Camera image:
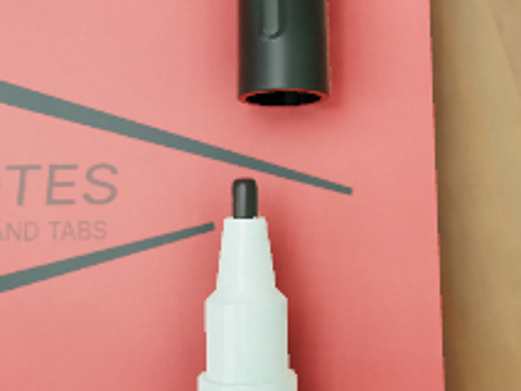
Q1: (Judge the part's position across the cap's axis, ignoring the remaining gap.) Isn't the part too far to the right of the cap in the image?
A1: No
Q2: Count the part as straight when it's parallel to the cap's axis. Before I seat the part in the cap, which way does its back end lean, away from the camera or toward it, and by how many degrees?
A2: Away from the camera, by 6 degrees.
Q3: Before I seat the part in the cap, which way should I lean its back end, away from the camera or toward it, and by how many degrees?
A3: Toward the camera, by 6 degrees.
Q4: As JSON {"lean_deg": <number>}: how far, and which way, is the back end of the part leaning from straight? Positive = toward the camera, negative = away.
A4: {"lean_deg": -6}
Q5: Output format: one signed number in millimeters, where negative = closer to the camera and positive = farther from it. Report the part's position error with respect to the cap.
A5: -8
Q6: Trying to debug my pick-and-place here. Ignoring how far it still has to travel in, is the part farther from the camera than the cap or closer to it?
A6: Closer
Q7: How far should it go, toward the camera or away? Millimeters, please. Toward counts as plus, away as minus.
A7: -8 mm
